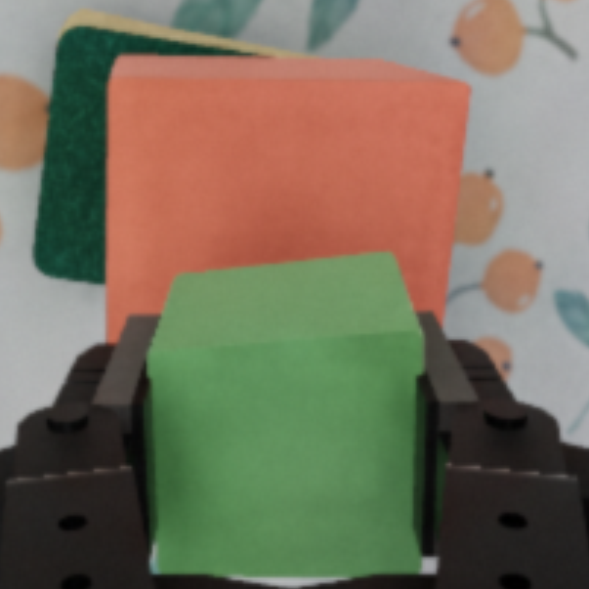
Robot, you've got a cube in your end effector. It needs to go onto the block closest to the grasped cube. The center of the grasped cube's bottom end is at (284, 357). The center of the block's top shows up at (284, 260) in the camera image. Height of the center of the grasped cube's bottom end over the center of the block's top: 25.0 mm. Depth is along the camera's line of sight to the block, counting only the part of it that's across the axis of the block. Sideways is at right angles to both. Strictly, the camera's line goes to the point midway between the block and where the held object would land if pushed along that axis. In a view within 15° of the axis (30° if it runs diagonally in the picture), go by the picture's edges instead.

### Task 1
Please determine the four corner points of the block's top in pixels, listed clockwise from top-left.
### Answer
(105, 71), (473, 82), (440, 427), (104, 431)
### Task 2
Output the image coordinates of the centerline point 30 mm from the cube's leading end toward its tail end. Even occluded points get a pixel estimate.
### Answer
(289, 430)
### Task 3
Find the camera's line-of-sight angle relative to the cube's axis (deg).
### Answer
20.6°
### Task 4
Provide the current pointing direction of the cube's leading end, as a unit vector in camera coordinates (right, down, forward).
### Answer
[0.02, -0.23, 0.97]
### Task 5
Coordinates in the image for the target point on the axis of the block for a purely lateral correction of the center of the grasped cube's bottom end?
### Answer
(305, 300)
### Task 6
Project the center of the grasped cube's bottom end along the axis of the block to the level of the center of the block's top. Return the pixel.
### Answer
(266, 311)
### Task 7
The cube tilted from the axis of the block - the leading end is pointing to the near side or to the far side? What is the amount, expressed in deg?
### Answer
Far side, 3.7°
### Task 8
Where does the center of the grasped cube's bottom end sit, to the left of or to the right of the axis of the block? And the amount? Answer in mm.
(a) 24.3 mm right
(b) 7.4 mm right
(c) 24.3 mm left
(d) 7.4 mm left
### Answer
d
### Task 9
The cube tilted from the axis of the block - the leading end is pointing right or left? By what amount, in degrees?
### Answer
Right, 6.2°
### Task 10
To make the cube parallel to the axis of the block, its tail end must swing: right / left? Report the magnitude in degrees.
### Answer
Right, 6.2°
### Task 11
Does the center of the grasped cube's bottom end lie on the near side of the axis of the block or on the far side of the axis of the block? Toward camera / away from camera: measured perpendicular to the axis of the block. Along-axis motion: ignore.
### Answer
Far side
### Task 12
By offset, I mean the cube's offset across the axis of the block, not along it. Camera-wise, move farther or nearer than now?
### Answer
Nearer
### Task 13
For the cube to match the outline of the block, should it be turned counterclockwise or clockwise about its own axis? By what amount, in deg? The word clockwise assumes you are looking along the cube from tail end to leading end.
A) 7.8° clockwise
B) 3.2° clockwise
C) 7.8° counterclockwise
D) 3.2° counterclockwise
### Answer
B
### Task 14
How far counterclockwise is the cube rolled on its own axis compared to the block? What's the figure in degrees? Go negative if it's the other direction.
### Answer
3.2
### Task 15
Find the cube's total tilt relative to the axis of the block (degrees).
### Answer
7.2°
